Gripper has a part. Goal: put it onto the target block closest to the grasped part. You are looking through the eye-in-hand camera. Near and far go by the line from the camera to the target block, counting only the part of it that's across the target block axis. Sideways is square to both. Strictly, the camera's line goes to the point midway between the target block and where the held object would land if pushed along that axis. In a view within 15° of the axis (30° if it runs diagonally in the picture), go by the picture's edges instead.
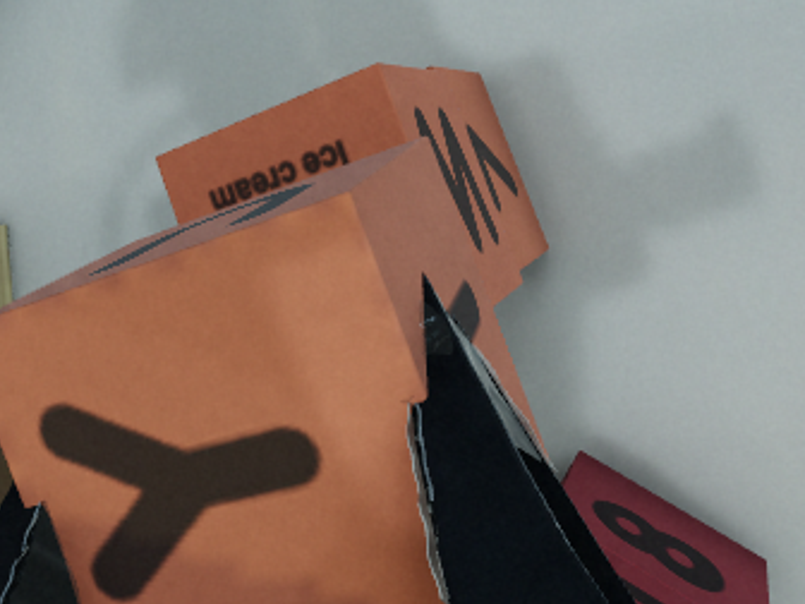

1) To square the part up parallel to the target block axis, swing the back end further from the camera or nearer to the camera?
further
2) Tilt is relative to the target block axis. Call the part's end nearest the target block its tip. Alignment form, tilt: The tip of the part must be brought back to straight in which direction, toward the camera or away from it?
The tip must be brought back 3° toward the camera.
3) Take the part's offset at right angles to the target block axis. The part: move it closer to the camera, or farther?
Farther
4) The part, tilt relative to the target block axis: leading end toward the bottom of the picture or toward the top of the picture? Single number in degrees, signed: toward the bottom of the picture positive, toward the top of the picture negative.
-7
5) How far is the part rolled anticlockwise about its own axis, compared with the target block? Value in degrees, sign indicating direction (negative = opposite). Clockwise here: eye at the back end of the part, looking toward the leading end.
-1
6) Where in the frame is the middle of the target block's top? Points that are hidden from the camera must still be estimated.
[304, 235]
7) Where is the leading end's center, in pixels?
[331, 345]
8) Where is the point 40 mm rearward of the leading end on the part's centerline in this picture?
[247, 448]
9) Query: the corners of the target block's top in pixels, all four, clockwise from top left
[152, 156], [379, 59], [476, 324], [235, 397]
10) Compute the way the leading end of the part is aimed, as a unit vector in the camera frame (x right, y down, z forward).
[0.31, -0.15, 0.94]
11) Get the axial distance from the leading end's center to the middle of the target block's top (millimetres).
37.5 mm
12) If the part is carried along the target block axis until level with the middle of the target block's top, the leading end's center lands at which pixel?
[401, 304]
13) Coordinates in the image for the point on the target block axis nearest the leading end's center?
[217, 260]
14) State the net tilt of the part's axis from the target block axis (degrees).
8°
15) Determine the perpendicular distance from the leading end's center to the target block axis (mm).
22.1 mm
